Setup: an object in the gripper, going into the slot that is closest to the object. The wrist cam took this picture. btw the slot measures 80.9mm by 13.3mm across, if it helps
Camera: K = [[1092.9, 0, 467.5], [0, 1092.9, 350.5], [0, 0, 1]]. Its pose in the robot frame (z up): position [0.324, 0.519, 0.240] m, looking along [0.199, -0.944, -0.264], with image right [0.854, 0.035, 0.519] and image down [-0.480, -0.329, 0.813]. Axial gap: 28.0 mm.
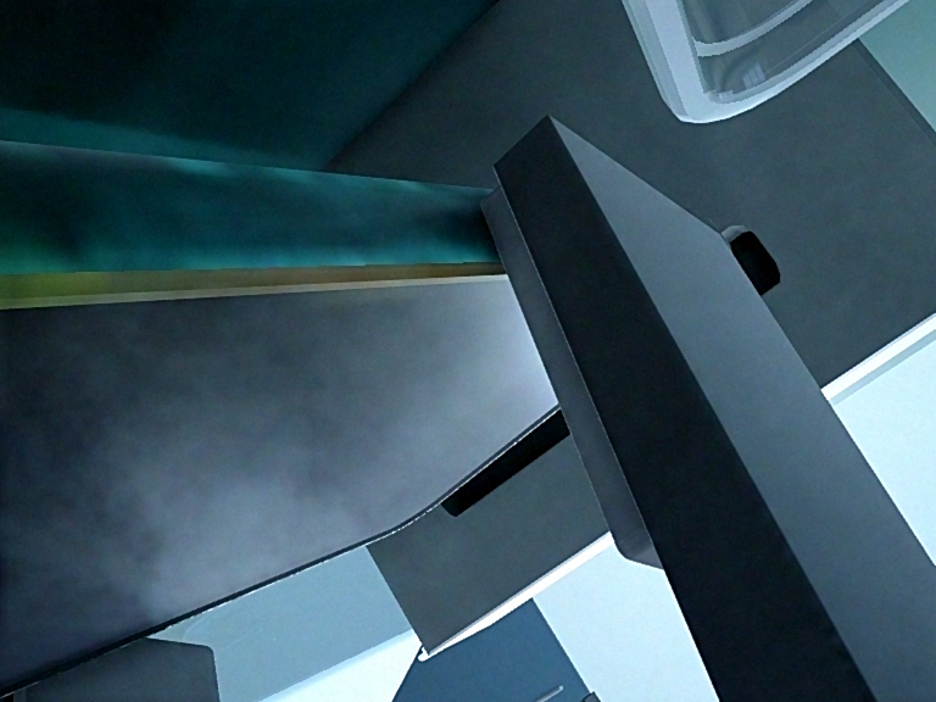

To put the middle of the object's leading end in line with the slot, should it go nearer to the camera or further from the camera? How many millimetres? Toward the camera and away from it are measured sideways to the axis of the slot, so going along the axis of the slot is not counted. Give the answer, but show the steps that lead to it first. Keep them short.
Leading end at (549, 381), slot at (587, 378)
Gap along the axis ≈ 28.0 mm
Pushed straight in, it lands at (606, 378)
Its miss has a component of 19.4 px nearer to the camera
Scale that way ≈ 5.02 px/mm
Offset = 19.4 / 5.02 = 3.9 mm
So: further, 3.9 mm
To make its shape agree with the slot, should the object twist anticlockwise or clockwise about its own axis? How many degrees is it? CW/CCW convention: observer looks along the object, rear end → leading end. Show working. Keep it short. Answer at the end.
Across its leading end, its midline runs from (532, 357) to (565, 405)
Matched to the slot, that would run from (532, 357) to (565, 406)
So it's rolled about 1° anticlockwise
So: clockwise, 1°
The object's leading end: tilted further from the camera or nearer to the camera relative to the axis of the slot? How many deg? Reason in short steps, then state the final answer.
Leading end at (549, 381)
50 mm back along its center line: (380, 424)
If it were straight, that would be at (393, 391)
The difference has a component of 15.2 px further from the camera
At about 6.91 px/mm, that's 15.2 / 6.91 = 2.2 mm
Its rear end leans asin(2.2 / 50) = 3° that way, so its leading end points nearer to the camera
So: nearer, 3°
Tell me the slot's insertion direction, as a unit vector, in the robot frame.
[0.56, -0.83, 0.00]
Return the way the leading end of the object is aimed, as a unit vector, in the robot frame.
[0.63, -0.78, -0.05]
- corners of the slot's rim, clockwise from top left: (417, 465), (741, 217), (786, 277), (450, 520)
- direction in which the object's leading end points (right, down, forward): [0.48, -0.08, 0.87]
